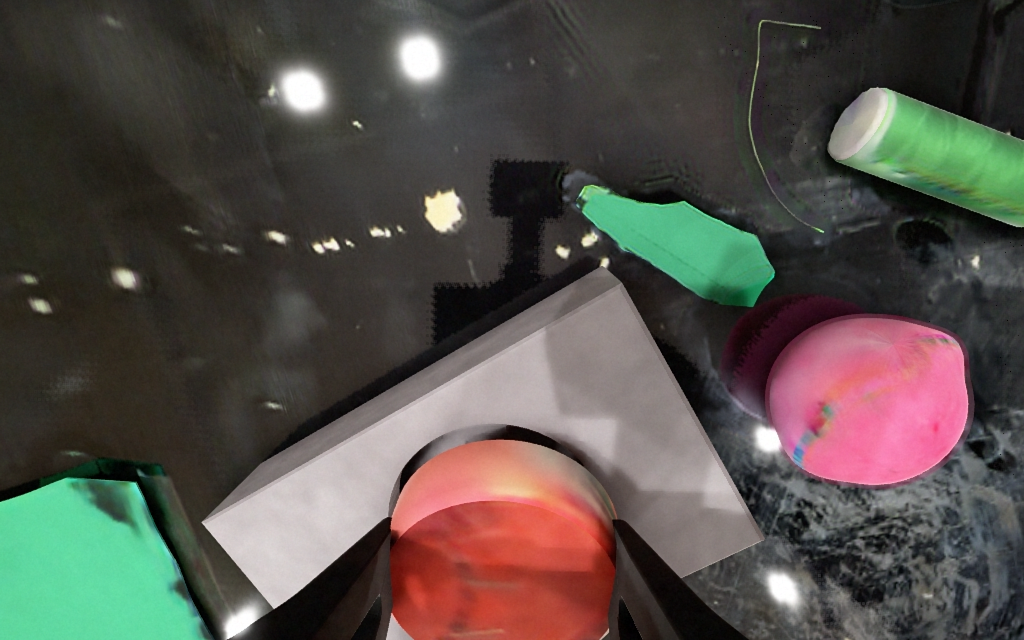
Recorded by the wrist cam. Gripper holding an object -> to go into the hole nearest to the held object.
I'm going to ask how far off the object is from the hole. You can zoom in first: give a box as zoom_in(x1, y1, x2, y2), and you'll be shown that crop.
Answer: zoom_in(280, 210, 710, 640)
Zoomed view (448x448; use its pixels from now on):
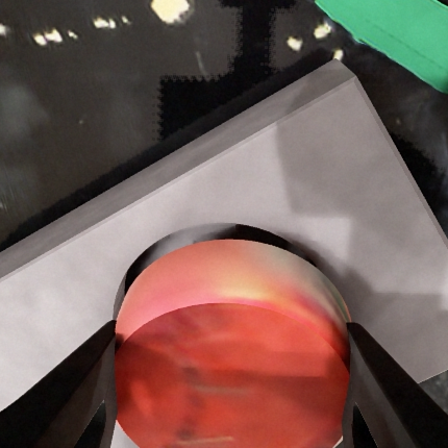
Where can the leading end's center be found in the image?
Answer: (235, 330)
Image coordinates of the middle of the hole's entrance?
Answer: (224, 326)
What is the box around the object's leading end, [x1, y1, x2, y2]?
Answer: [124, 235, 348, 410]
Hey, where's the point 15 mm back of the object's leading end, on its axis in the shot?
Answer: (230, 387)
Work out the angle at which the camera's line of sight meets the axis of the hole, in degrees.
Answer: 36°
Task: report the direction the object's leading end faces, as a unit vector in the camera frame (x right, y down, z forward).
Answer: [0.05, -0.37, 0.93]
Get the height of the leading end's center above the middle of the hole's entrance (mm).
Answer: 6.2 mm
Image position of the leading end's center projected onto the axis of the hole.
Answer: (222, 343)
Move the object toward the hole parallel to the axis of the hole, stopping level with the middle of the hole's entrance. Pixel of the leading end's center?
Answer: (236, 313)
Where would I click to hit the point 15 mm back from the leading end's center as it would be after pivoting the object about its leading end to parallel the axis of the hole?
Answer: (232, 378)
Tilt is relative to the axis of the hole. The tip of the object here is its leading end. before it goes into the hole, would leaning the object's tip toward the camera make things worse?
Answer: yes
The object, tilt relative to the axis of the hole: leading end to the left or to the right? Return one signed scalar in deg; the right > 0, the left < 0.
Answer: 1
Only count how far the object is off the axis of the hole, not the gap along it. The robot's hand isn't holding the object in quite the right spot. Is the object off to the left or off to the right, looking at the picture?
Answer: It's off to the right.
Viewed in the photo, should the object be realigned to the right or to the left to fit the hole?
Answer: Left
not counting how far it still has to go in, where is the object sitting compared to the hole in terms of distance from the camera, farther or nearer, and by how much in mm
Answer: nearer, 3.8 mm
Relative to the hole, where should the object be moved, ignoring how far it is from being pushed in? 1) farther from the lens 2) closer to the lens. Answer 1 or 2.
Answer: 1
